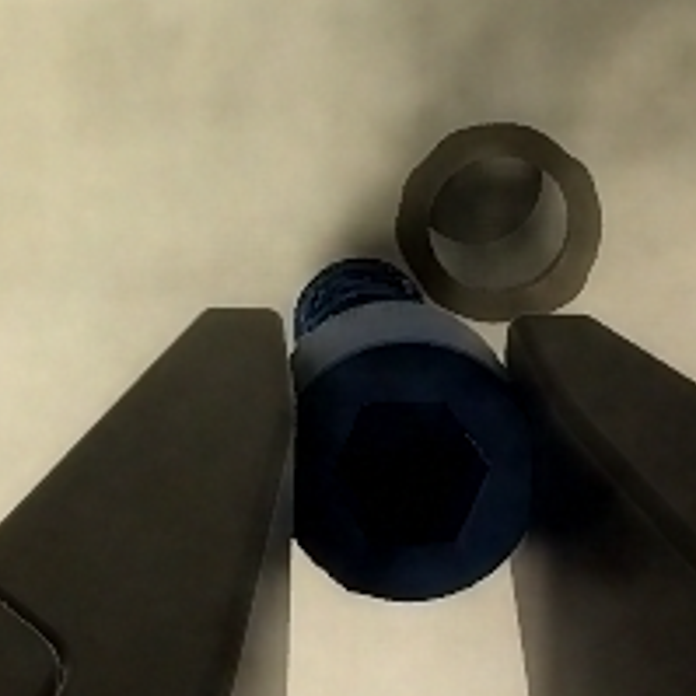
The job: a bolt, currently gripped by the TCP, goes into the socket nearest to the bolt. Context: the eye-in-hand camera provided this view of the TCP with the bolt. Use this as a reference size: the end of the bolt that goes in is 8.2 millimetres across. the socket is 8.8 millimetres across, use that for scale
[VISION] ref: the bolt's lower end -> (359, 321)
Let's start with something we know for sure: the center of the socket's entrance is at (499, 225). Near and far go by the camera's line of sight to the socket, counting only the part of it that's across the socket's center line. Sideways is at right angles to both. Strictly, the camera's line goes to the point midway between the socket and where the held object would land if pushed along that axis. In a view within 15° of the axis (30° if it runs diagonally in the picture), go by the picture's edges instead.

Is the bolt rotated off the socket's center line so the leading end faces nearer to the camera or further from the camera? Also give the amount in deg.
further, 5.5 deg

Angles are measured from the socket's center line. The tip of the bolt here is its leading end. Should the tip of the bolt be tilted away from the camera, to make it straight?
No

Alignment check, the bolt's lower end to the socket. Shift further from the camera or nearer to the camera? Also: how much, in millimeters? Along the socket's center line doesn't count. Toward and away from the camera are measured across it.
nearer, 1.8 mm

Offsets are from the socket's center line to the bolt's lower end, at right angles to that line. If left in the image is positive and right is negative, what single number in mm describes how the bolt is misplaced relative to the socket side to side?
+10.2 mm

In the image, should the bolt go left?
No

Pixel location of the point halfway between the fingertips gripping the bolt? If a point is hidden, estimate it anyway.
(363, 410)

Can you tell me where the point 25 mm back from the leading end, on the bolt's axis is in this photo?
(402, 451)

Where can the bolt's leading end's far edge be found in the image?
(384, 384)

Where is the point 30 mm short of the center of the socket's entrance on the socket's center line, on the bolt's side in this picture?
(601, 417)

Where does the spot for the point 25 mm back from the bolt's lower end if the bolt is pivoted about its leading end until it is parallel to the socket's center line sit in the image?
(407, 500)

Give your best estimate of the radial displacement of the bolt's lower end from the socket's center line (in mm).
10.4 mm
